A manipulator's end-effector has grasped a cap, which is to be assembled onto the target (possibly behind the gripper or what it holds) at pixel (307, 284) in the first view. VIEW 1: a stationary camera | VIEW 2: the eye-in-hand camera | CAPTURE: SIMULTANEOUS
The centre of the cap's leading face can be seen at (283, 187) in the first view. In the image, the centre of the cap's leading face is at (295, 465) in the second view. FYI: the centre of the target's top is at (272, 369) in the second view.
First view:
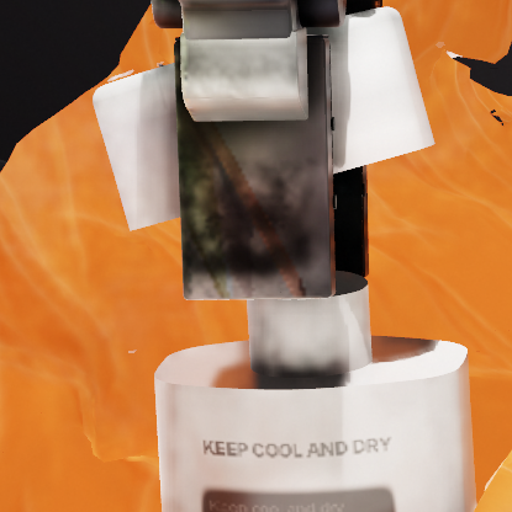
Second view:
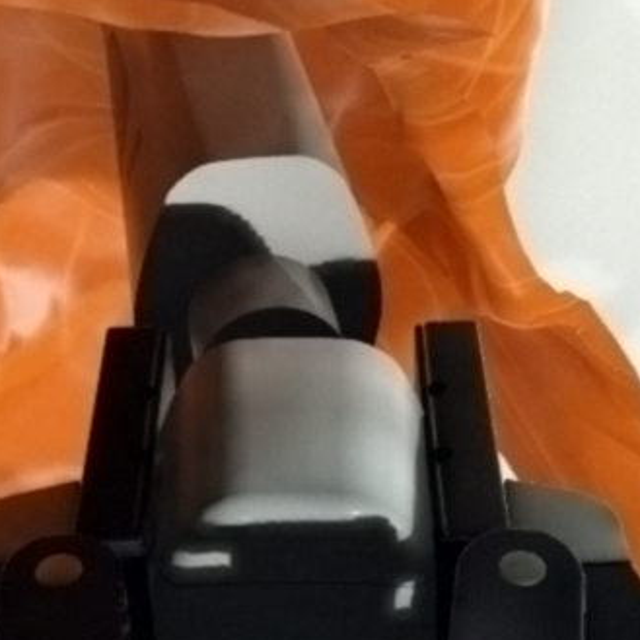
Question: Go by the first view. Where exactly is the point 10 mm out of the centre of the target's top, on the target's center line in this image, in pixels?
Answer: (303, 217)
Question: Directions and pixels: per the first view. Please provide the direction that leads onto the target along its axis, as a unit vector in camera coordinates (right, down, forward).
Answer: [0.04, 0.97, 0.22]
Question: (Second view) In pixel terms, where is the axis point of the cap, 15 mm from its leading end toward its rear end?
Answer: (296, 582)
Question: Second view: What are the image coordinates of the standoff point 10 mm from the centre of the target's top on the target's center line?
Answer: (286, 421)
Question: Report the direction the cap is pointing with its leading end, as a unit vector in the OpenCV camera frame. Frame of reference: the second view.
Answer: [0.02, -0.71, 0.70]
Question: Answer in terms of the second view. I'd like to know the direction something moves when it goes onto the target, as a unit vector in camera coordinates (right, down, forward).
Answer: [-0.13, -0.51, 0.85]
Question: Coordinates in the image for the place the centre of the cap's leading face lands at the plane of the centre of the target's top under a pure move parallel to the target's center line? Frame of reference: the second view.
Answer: (275, 386)
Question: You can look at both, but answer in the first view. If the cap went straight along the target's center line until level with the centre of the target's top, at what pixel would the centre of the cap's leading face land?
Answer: (288, 285)
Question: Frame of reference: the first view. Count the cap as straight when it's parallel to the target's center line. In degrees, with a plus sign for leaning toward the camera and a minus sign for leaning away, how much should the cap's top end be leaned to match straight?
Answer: +11°
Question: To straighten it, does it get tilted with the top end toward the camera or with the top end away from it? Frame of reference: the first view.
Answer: Top toward
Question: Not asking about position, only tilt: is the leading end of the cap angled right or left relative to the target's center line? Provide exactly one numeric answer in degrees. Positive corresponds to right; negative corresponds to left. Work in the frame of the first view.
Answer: 12
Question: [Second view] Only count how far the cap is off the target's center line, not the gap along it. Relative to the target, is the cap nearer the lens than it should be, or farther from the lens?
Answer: Farther
